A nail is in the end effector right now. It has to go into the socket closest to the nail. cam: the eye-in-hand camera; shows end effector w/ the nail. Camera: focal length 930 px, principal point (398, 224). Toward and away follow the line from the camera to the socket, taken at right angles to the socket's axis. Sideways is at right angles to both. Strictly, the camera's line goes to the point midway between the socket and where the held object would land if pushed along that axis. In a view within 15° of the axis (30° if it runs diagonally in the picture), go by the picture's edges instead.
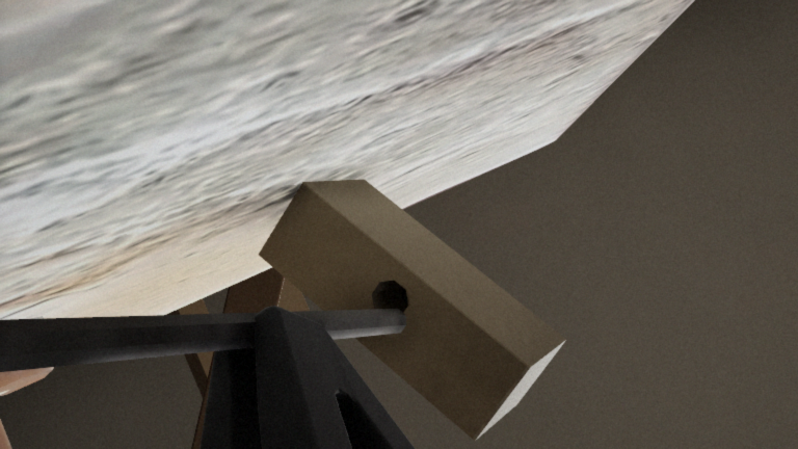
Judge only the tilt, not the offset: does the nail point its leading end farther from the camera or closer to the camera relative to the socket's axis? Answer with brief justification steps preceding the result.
Leading end at (395, 321)
50 mm back along its center line: (280, 328)
If it were straight, that would be at (267, 372)
The difference has a component of 24.7 px closer to the camera
At about 5.47 px/mm, that's 24.7 / 5.47 = 4.5 mm
Its back end leans asin(4.5 / 50) = 5° that way, so its leading end points farther from the camera
Answer: Farther
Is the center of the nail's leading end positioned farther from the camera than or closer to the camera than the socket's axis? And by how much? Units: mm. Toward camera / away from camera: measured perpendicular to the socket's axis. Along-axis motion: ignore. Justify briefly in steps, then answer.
Leading end at (395, 321), socket at (389, 299)
Gap along the axis ≈ 11.6 mm
Pushed straight in, it lands at (417, 312)
Its miss has a component of 21.2 px closer to the camera
Scale that way ≈ 4.17 px/mm
Offset = 21.2 / 4.17 = 5.1 mm
Answer: 5.1 mm closer
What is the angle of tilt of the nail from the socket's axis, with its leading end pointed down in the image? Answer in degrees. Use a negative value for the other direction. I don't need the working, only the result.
+6
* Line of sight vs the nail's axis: 21 degrees
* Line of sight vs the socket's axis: 25 degrees
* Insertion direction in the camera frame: [0.40, -0.06, 0.92]
